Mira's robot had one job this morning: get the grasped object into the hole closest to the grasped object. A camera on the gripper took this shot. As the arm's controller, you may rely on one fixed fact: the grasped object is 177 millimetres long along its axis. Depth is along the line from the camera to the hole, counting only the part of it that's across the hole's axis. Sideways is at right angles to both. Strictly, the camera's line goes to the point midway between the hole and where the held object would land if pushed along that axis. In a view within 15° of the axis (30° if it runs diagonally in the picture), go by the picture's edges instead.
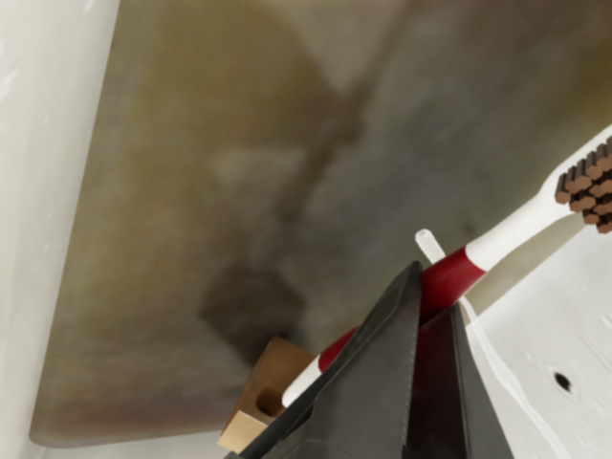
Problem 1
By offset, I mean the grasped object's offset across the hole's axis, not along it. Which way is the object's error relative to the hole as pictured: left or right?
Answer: Right

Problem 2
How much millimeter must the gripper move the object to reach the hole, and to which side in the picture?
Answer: 5 mm to the left

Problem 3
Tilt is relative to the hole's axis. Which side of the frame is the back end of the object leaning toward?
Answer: Right

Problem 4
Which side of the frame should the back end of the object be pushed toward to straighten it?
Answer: Left

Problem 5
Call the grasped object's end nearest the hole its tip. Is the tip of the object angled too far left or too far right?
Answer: Too far left
